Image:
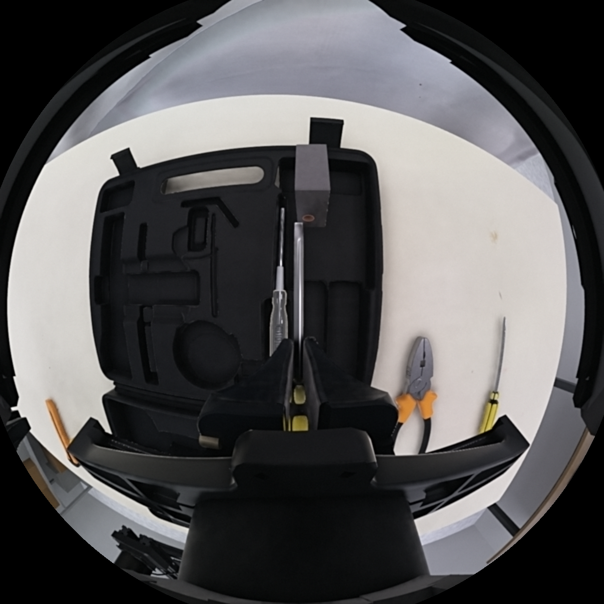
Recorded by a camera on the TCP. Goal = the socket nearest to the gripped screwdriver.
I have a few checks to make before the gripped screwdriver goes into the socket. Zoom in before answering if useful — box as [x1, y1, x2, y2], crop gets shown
[260, 180, 360, 280]
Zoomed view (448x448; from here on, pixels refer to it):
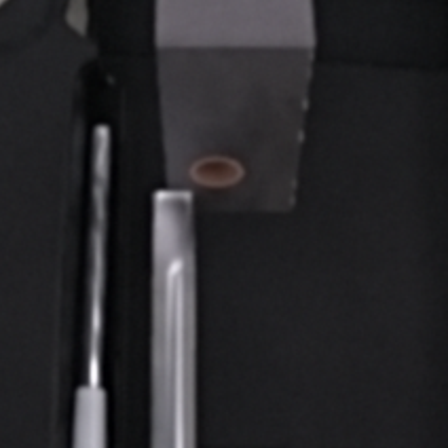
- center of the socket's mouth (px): (216, 172)
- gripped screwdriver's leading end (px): (174, 194)
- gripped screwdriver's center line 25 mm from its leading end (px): (173, 382)
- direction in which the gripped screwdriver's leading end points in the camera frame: [0.00, -1.00, 0.03]
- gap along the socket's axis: 0.5 mm
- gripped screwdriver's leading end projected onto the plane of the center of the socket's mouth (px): (174, 191)
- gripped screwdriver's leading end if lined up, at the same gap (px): (216, 175)

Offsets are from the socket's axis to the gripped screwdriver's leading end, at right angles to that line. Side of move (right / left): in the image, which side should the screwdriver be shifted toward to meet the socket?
Right

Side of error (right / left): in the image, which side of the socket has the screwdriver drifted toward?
Left

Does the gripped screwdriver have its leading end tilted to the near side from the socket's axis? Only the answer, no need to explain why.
yes

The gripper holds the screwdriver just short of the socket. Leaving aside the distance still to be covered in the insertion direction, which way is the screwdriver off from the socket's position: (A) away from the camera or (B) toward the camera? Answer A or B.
A

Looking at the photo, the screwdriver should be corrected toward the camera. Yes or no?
Yes
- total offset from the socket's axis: 7.1 mm
